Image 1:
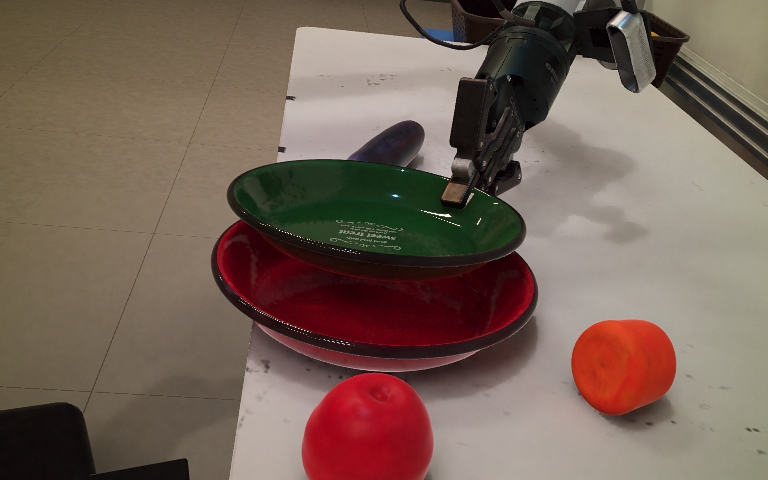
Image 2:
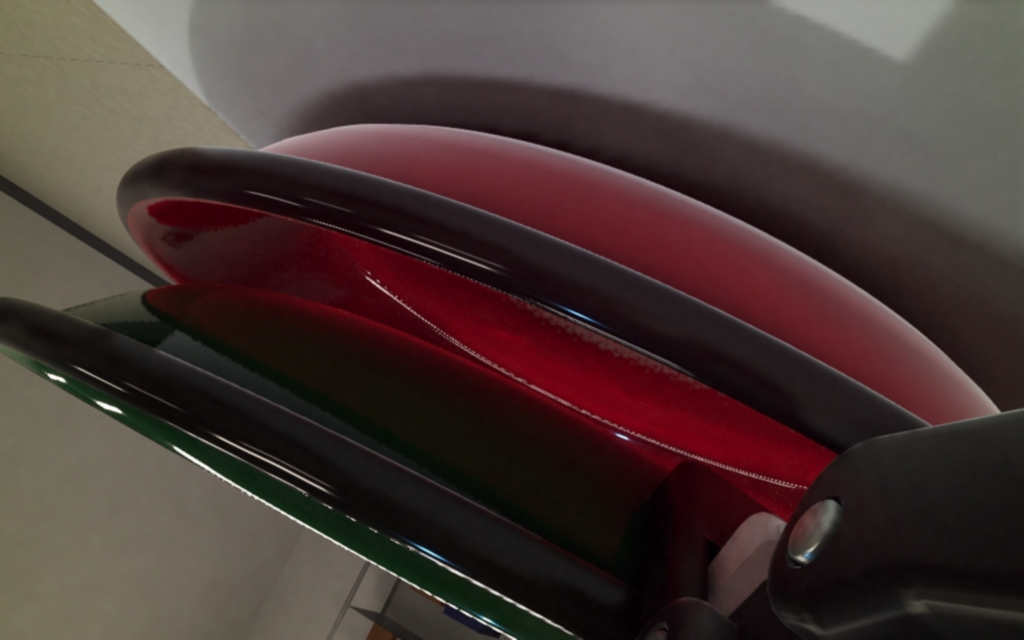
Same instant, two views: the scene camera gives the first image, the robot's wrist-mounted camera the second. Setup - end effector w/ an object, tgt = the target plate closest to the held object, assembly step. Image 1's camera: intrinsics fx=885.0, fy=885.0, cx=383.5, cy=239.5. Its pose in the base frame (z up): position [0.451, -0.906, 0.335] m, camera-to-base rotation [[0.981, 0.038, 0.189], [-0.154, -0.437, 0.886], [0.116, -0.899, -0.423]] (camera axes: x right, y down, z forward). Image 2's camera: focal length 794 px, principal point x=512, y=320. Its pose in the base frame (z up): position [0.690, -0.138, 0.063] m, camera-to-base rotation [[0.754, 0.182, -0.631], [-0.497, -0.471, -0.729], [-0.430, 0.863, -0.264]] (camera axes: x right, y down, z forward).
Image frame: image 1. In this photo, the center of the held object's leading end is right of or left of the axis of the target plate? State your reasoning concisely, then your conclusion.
Leading end at x=373, y=240, target plate at x=377, y=261
Gap along the axis ≈ 10.3 mm
Pushed straight in, it lands at x=371, y=252
Its miss has a component of 6.3 px left
Scale that way ≈ 1.3 px/mm
Offset = 6.3 / 1.3 = 4.8 mm
Answer: Left
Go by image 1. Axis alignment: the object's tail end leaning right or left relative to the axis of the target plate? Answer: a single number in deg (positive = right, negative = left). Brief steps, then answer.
Leading end at x=373, y=240
30 mm back along its center line: x=378, y=203
If it were straight, that would be at x=377, y=204
The difference has a component of 0.4 px right
At about 1.32 px/mm, that's 0.4 / 1.32 = 0.3 mm
Its tail end leans asin(0.3 / 30) = 1° that way, so its leading end points left
Answer: 1
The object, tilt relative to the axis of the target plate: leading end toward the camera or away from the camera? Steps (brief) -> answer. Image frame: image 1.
If it were straight, the object would be seen about 65° from end-on
It's seen about 70° from end-on
Its tail end leans 70 - 65 = 5° away from the camera, so its leading end points toward the camera
Answer: Toward
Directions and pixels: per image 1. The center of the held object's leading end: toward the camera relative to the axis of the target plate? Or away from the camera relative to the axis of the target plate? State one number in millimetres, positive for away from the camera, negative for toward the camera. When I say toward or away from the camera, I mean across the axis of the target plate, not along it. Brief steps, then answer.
Image 1: leading end at x=373, y=240, target plate at x=377, y=261
Image 2: leading end at x=508, y=474, target plate at x=560, y=461
Let g be the gap along the axis, d the offset away from image 1's camera, and s the offset to the right in image 1
s ≈ -4.8 mm
In image 1 it looks 16.1 mm out along the axis: 0.9 g + 0.45 d = 16.1
In image 2 it looks 8.5 mm out along the axis: 0.99 g - 0.13 d - 0.05 s = 8.5
Solving: g = 10.3 mm, d = 15.1 mm
Answer: 15.1
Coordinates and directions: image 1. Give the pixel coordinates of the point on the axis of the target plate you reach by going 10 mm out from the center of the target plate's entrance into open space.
x=378, y=250
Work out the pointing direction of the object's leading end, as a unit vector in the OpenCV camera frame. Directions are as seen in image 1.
[-0.13, 0.93, 0.34]
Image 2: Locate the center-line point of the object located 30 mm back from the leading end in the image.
x=451, y=588
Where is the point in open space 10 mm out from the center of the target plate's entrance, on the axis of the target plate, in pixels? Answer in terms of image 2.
x=544, y=495
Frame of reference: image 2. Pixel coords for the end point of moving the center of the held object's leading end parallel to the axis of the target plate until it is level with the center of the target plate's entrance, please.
x=526, y=437
